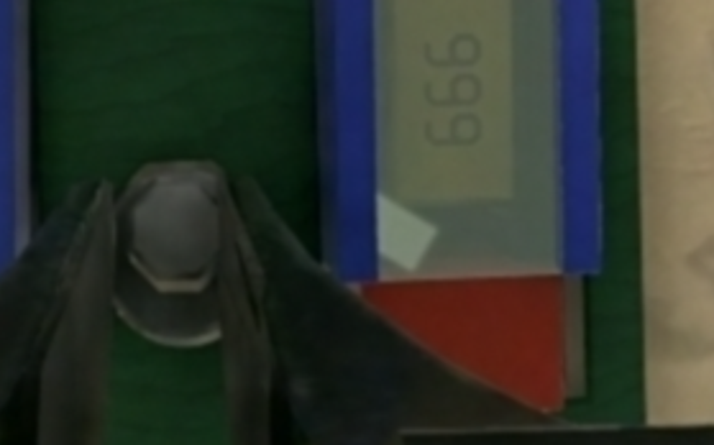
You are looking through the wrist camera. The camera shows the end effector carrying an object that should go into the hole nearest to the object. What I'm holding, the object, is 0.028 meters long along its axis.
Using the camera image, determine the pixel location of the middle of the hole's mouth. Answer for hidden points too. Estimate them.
(182, 242)
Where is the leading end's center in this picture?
(183, 264)
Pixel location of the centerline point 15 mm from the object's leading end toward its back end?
(180, 246)
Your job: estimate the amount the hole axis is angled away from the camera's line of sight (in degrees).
14
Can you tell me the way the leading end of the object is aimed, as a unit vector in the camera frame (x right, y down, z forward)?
[0.01, 0.40, 0.91]
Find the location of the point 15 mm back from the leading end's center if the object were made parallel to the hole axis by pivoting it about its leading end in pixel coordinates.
(188, 290)
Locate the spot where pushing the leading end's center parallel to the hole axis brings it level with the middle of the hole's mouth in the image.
(180, 243)
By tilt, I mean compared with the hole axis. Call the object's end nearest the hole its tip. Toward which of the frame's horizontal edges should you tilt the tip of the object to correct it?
Toward the top edge
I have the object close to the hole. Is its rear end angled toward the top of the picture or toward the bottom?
Top
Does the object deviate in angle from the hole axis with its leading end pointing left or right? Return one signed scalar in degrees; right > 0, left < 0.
4
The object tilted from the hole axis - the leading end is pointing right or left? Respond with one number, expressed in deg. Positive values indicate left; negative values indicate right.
-4
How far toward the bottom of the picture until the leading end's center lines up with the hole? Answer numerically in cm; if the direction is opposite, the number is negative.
0.0
